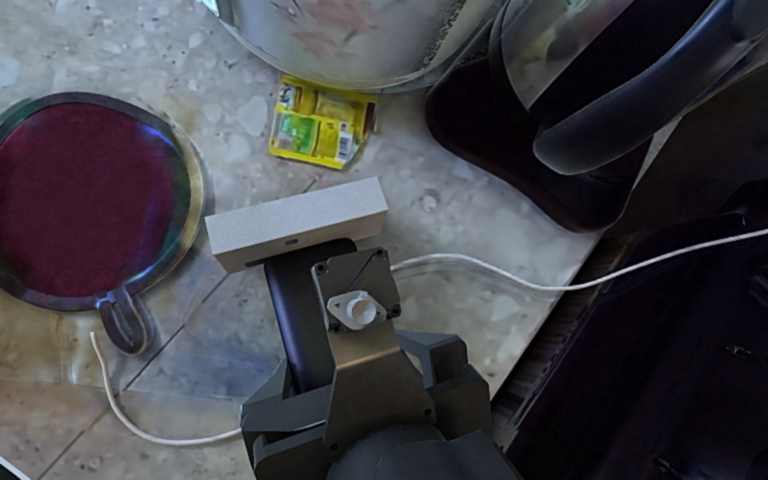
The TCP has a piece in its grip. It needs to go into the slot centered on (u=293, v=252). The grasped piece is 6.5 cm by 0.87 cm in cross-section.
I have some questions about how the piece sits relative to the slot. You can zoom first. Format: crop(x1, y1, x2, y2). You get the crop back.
crop(160, 140, 380, 360)
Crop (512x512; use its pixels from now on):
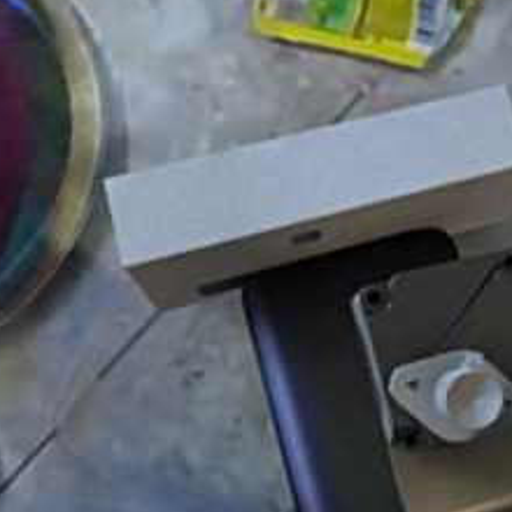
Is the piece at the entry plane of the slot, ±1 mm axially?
Yes
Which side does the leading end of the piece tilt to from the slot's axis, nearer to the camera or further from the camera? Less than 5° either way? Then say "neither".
neither
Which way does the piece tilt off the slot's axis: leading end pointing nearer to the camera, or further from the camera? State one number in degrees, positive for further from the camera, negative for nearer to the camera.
+1
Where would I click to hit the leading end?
(344, 250)
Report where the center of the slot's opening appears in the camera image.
(311, 262)
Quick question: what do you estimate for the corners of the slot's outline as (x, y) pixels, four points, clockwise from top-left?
(194, 287), (420, 226), (419, 239), (200, 298)
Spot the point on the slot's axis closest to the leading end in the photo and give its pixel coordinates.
(311, 262)
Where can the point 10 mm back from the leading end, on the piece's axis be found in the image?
(353, 280)
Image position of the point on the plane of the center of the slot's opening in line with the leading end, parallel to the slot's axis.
(344, 250)
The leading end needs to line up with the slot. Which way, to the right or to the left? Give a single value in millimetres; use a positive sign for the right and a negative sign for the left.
-10.4
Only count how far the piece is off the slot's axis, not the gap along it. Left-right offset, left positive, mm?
-10.4 mm
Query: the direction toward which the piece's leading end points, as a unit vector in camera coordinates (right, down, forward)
[-0.32, -0.90, 0.30]
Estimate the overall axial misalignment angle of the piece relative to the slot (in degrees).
1°
